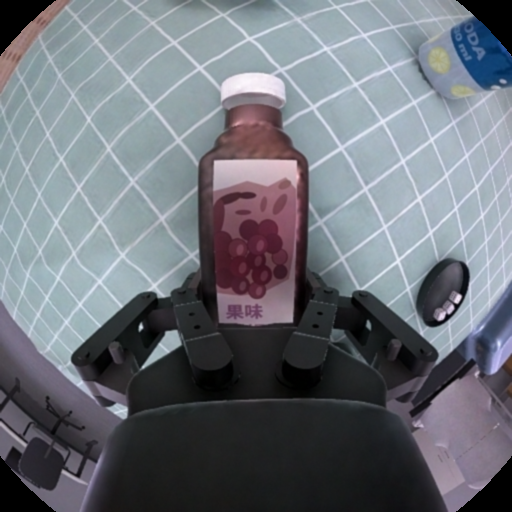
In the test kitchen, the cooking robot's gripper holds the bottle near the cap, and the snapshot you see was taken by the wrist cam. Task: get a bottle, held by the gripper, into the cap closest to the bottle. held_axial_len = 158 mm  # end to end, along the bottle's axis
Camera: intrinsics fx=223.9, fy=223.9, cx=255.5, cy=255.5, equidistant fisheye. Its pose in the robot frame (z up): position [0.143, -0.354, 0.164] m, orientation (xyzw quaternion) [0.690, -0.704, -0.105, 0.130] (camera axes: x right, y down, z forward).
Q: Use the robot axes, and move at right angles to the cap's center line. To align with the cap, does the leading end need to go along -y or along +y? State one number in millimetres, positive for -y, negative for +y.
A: 0
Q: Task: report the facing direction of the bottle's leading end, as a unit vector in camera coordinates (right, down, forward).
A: [-0.01, -0.98, -0.18]
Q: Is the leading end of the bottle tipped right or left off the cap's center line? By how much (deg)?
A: 0°
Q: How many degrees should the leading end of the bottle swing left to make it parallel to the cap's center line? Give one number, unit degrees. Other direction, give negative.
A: 0
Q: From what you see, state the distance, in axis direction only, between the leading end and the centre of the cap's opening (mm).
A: 10 mm
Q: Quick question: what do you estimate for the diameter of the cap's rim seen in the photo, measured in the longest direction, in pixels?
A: 58 px
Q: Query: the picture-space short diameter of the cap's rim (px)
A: 18 px
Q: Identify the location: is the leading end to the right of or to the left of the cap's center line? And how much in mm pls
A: 0 mm
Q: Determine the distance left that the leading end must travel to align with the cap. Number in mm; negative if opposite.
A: 0
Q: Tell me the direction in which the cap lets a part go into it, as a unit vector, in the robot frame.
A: [1.00, 0.00, 0.00]
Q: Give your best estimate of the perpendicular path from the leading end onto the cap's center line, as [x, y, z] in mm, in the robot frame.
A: [0.0, 0.0, -1.9]
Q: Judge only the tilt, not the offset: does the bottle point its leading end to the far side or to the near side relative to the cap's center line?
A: Far side
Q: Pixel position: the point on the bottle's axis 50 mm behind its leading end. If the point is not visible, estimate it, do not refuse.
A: (253, 193)
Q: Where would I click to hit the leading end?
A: (253, 116)
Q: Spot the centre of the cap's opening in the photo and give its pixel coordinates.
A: (253, 103)
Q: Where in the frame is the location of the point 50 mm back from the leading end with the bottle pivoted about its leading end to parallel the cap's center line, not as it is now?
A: (254, 193)
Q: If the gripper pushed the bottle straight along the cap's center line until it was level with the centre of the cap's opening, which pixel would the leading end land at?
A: (253, 102)
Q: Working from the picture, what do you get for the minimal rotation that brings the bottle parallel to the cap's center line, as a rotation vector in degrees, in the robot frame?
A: [0, -9, 1]
